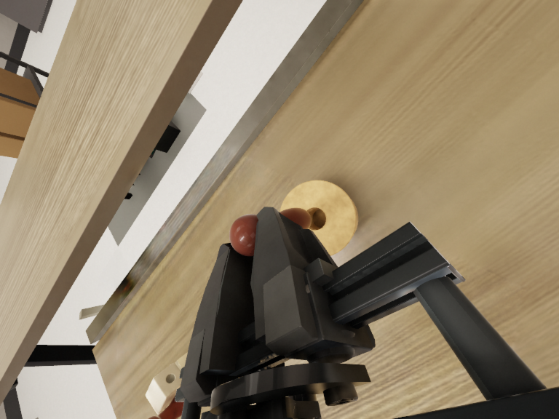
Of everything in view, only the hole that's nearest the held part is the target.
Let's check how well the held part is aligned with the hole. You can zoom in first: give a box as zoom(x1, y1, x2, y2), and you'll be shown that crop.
zoom(260, 170, 360, 270)
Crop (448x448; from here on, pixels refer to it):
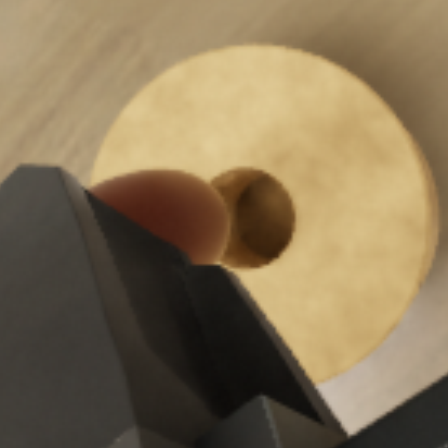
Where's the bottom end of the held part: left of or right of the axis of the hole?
left
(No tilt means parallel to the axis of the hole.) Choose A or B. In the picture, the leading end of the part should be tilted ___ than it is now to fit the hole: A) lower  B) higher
A
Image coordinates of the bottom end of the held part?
(182, 223)
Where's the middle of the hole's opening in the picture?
(243, 218)
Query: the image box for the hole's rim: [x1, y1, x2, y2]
[194, 167, 295, 269]
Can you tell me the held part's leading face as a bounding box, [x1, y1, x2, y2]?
[135, 172, 231, 274]
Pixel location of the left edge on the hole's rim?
(194, 218)
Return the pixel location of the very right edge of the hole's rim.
(295, 218)
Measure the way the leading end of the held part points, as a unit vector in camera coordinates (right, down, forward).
[0.44, -0.05, 0.89]
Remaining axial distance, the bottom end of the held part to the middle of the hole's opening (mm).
Can't tell exactly when looking along the axis: probably 29 to 48 mm. A side view would settle it.
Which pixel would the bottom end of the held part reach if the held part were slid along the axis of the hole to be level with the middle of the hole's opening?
(235, 220)
